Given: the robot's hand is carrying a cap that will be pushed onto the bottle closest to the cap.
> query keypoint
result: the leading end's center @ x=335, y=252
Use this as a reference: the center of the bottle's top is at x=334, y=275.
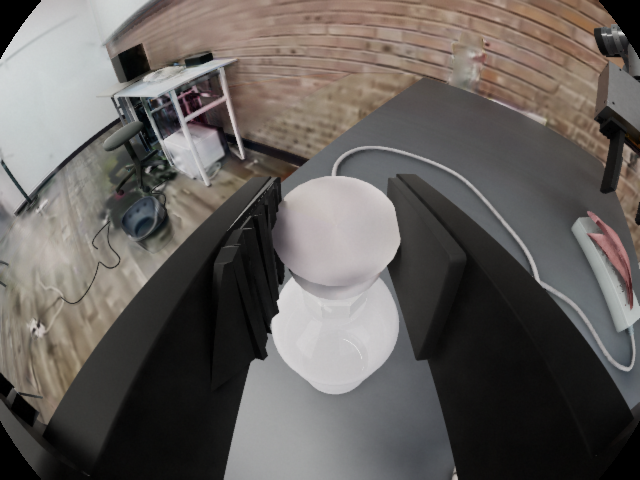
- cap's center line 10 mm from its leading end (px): x=336, y=236
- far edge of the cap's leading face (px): x=335, y=212
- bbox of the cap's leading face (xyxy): [286, 212, 385, 300]
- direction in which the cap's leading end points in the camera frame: [0.05, 0.50, 0.87]
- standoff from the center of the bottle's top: 15.0 mm
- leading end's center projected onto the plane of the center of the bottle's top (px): x=335, y=275
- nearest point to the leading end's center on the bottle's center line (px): x=334, y=251
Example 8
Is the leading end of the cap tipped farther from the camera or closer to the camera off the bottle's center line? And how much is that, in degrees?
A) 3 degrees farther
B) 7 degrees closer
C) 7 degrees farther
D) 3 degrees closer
C
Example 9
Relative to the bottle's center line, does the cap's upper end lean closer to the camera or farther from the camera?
closer
